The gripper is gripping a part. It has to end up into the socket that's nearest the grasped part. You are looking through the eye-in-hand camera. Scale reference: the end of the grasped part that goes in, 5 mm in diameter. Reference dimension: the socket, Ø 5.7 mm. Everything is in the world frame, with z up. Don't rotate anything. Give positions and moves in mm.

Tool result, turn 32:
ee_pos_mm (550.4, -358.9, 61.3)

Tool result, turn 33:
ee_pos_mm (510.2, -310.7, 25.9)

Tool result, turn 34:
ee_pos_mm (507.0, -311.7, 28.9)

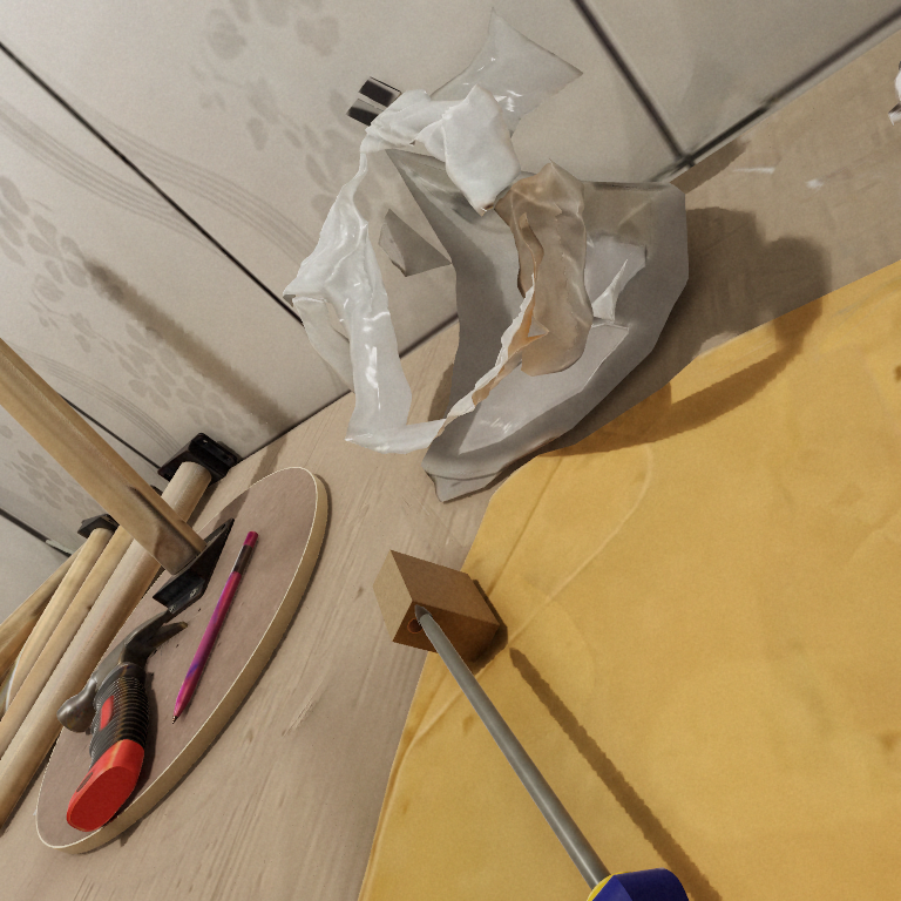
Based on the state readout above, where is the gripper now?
(507.0, -311.7, 28.9)

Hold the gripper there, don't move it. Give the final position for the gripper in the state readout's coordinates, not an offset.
(507.0, -311.7, 28.9)
